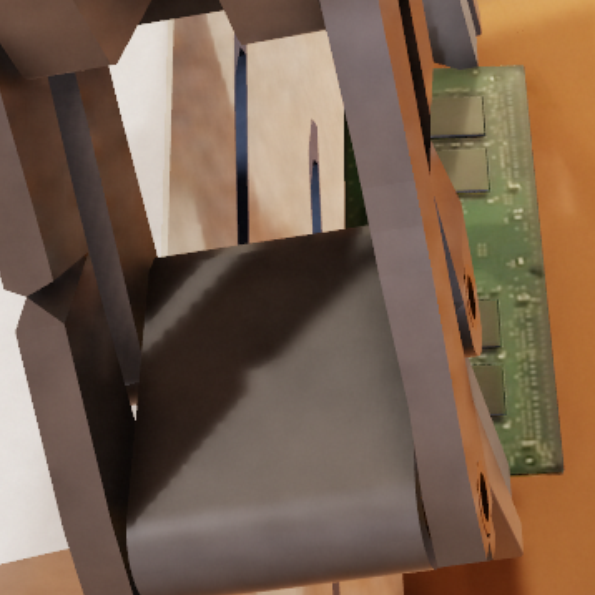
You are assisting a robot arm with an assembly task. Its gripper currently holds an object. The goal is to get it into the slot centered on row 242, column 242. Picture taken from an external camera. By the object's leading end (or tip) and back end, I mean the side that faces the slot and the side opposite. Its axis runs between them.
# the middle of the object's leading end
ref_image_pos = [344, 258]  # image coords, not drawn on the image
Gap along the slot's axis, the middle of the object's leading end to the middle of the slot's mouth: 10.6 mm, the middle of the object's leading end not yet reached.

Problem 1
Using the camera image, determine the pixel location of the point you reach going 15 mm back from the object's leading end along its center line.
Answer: [448, 254]
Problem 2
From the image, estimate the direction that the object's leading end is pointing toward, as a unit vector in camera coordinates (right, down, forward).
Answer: [-1.00, 0.04, -0.06]
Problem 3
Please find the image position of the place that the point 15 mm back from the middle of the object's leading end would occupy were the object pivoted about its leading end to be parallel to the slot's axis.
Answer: [443, 233]
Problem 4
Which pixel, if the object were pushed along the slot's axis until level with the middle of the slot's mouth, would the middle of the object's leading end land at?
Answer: [276, 276]
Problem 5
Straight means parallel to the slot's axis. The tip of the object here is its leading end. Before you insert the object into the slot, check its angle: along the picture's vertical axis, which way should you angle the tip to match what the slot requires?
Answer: Down
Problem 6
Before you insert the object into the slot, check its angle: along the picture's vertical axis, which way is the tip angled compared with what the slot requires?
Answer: Up
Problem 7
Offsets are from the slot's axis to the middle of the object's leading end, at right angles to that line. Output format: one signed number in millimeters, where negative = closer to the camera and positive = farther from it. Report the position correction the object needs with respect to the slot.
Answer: -10.5
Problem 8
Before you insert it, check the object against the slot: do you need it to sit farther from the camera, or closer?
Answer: Closer
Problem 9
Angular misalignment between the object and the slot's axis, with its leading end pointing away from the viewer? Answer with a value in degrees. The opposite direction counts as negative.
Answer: -12.2
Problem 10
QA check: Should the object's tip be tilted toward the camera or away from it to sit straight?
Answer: The tip should be tilted 12.2° away from the camera.
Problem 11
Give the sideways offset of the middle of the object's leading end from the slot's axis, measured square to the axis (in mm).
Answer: 12.0 mm
